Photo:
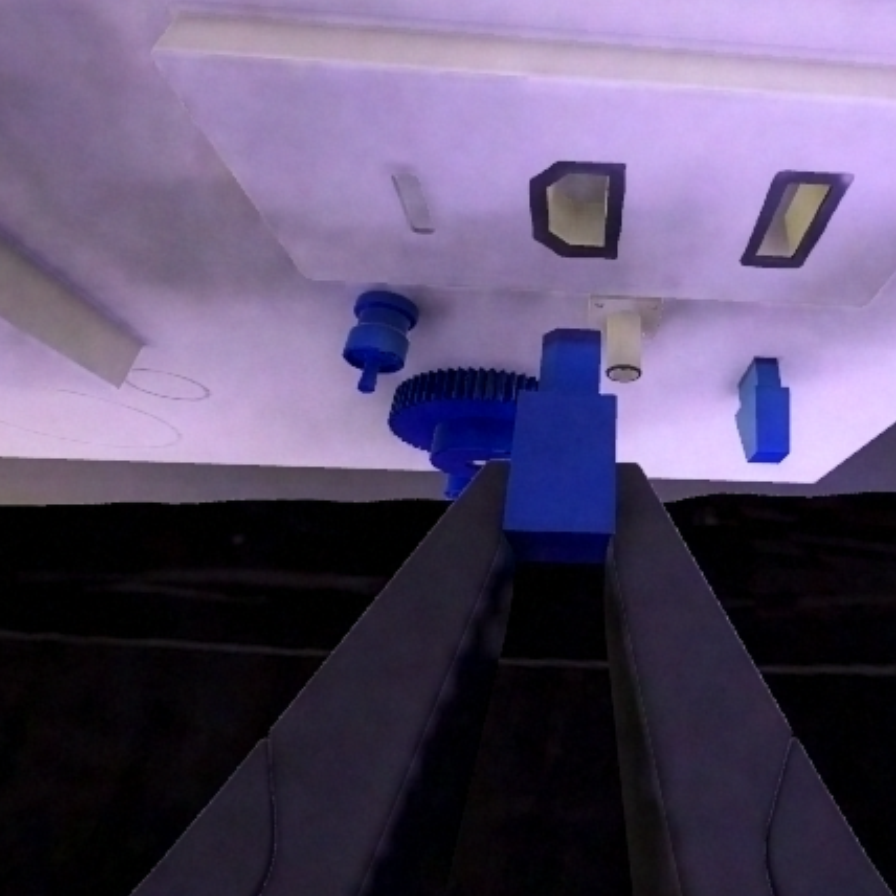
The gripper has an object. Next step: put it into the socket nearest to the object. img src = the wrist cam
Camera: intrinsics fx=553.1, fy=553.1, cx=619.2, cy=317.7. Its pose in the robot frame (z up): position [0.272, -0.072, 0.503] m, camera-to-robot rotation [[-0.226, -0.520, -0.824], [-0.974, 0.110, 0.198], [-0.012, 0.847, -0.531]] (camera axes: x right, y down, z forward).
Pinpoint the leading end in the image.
[571, 356]
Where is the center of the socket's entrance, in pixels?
[576, 214]
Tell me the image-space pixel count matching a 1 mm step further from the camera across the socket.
4.0
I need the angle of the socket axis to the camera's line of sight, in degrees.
48
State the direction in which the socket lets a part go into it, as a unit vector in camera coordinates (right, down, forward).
[0.01, -0.85, 0.53]
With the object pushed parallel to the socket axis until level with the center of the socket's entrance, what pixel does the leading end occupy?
[580, 222]
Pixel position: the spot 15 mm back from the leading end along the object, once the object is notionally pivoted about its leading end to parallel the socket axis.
[564, 456]
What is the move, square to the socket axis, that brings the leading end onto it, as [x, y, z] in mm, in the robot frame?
[2.1, 0.0, 0.0]
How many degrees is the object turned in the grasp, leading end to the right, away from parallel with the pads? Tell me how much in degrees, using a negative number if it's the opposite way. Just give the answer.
0
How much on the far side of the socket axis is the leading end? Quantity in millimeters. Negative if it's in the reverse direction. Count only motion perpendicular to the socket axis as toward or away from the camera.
2.0
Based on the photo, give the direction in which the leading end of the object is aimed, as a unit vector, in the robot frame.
[0.00, 0.00, -1.00]
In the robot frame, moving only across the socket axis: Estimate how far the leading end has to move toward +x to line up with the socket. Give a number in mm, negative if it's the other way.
2.1
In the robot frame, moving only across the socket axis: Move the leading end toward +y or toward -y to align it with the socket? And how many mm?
0.0 mm
